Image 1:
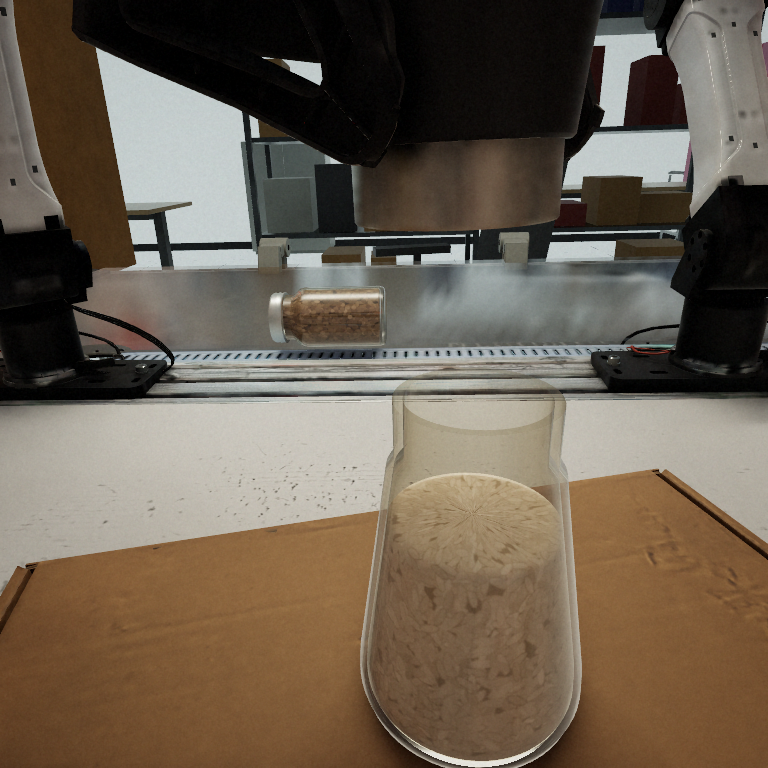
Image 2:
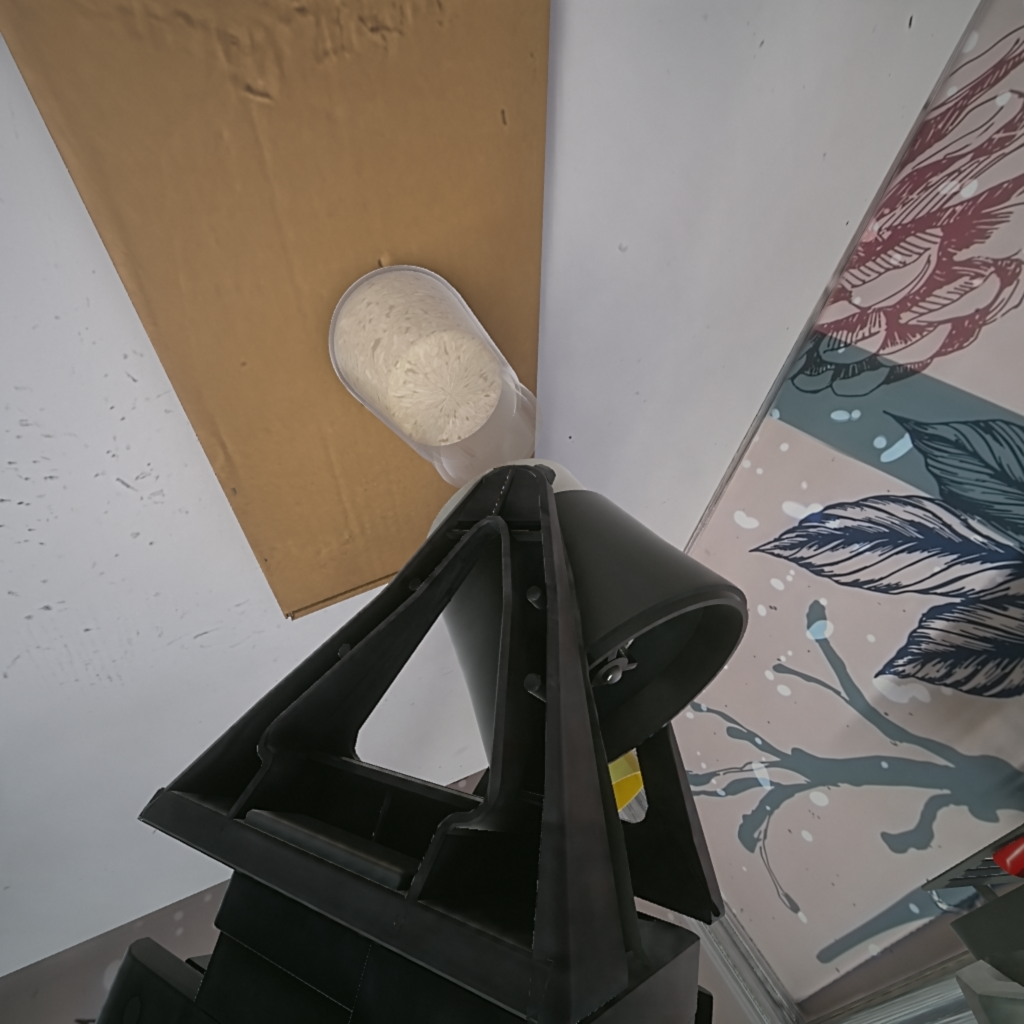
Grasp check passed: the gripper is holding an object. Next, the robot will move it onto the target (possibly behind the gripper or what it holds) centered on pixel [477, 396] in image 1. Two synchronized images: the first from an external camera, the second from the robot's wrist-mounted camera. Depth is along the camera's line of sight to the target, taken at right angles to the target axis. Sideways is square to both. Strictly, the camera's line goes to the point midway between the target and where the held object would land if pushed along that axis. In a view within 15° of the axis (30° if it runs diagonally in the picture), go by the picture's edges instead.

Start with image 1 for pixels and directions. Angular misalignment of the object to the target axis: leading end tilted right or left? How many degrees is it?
1 deg right

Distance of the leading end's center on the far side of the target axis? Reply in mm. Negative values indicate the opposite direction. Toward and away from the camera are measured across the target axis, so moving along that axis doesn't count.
14.1

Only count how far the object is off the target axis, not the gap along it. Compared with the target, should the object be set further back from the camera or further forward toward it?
Further forward
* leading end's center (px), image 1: (454, 219)
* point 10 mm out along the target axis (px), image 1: (478, 356)
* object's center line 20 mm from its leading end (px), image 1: (455, 124)
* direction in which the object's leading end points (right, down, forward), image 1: [0.04, 0.93, 0.37]
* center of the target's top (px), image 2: (490, 439)
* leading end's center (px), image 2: (505, 530)
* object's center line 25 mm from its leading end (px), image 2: (553, 596)
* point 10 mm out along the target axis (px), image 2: (504, 455)
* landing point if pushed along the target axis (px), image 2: (447, 455)
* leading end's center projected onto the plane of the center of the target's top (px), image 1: (452, 374)

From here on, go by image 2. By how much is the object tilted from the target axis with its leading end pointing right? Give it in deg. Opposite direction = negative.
1

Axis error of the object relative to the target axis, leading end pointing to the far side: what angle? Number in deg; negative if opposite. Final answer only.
-1

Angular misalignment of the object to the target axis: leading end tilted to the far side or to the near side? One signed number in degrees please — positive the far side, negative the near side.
-1
